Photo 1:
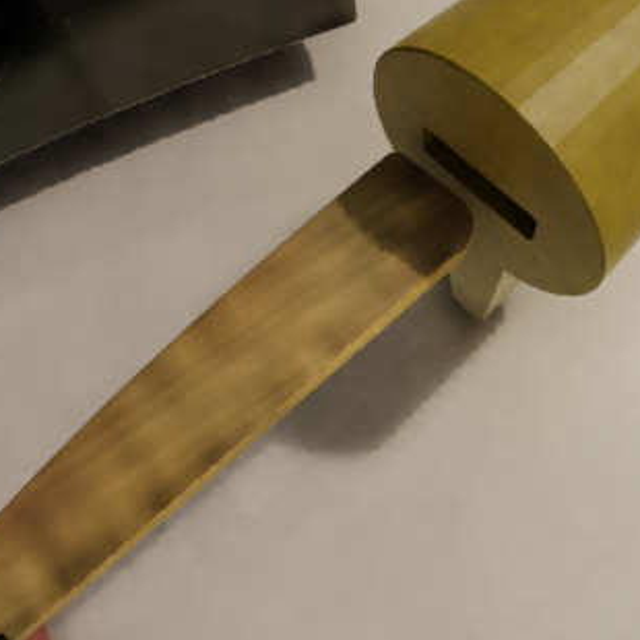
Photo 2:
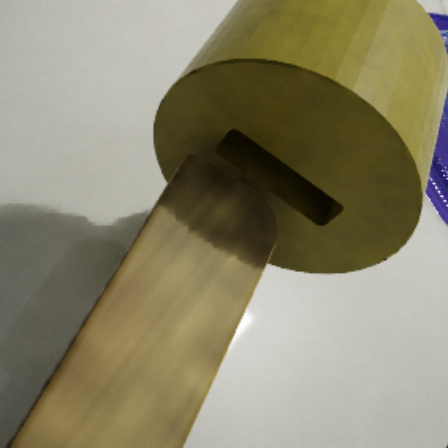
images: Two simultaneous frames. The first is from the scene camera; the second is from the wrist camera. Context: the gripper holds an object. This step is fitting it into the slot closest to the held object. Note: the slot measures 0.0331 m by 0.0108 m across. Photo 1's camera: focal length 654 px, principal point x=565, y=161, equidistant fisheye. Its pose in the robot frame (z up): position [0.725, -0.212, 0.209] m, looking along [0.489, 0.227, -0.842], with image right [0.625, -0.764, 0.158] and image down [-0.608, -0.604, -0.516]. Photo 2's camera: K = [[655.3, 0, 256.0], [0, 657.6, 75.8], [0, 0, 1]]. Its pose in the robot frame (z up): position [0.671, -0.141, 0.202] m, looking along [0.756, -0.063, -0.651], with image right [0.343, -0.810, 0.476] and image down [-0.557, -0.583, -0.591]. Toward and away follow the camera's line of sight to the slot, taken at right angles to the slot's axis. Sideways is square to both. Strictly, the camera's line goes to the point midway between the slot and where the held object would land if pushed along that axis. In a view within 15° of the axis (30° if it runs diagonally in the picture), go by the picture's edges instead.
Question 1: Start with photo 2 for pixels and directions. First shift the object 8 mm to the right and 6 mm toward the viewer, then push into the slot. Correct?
No. Tilt the object's rear end 3° away from the viewer, pivoting on its leading end. Then make that move, and push it straight in.
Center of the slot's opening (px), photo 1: x=476, y=183
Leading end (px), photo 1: x=446, y=189
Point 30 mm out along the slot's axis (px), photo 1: x=373, y=277
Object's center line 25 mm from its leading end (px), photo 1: x=361, y=258
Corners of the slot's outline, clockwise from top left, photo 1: x=421, y=123, x=538, y=221, x=531, y=242, x=422, y=149
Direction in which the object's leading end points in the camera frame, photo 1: [0.64, -0.56, 0.52]
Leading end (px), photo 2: x=238, y=186
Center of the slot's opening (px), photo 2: x=278, y=178
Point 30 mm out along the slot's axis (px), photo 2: x=232, y=278
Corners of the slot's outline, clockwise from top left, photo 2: x=232, y=126, x=346, y=208, x=321, y=228, x=212, y=150
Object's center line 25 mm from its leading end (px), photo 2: x=195, y=262
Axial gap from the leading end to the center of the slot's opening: 3 mm
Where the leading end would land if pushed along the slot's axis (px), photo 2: x=242, y=179
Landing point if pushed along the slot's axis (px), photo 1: x=454, y=182
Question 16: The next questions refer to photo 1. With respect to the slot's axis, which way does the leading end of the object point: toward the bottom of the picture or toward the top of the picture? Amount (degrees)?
3° down
